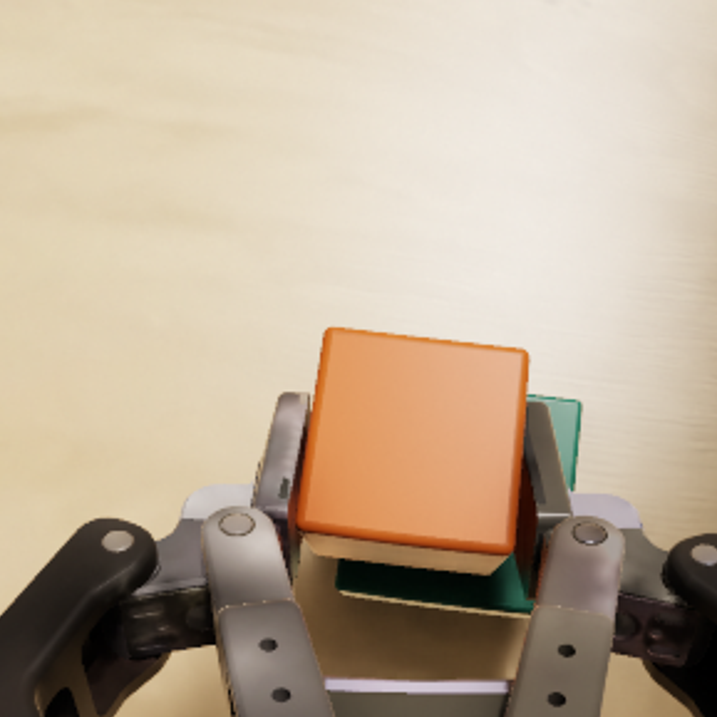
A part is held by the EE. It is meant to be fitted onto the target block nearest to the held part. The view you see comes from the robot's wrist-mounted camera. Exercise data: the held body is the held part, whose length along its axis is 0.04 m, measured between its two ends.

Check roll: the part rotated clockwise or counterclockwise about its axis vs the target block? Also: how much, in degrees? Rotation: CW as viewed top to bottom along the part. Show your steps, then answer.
Across its bottom, its midline runs from (322, 467) to (501, 488)
Matched to the target block, that would run from (323, 466) to (500, 490)
So it's rolled about 1° counterclockwise
So: counterclockwise, 1 degree

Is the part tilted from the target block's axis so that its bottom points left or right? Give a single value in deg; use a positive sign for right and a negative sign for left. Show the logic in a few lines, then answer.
Bottom at (411, 479)
30 mm back along its center line: (415, 449)
If it were straight, that would be at (416, 456)
The difference has a component of 1.0 px left
At about 5.31 px/mm, that's 1.0 / 5.31 = 0.2 mm
Its top leans asin(0.2 / 30) = 0° that way
So: 0

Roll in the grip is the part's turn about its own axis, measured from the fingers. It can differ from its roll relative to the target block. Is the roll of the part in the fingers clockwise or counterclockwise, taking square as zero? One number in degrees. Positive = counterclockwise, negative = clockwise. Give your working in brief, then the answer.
Across its bottom, its midline runs from (322, 467) to (501, 488)
Square in the fingers, that would run from (322, 475) to (501, 480)
So it's rolled about 5° clockwise
So: -5

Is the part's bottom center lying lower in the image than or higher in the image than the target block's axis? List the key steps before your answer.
Bottom at (411, 479), target block at (462, 494)
Gap along the axis ≈ 3.9 mm
Pushed straight on, it lands at (411, 481)
Its miss has a component of 12.3 px up in the image
Scale that way ≈ 4.42 px/mm
Offset = 12.3 / 4.42 = 2.8 mm
So: higher

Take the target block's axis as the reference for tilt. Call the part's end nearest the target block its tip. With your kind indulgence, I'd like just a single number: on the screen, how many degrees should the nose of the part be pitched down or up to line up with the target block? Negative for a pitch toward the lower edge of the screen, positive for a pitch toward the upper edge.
+3°

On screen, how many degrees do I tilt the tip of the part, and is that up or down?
3°, up

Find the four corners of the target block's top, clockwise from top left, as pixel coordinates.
(366, 370), (584, 398), (562, 618), (332, 590)

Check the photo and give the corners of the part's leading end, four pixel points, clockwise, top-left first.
(335, 384), (508, 404), (492, 576), (310, 554)

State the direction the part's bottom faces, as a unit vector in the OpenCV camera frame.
[-0.04, 0.46, 0.89]

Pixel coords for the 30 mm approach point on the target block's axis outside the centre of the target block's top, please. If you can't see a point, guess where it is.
(475, 474)
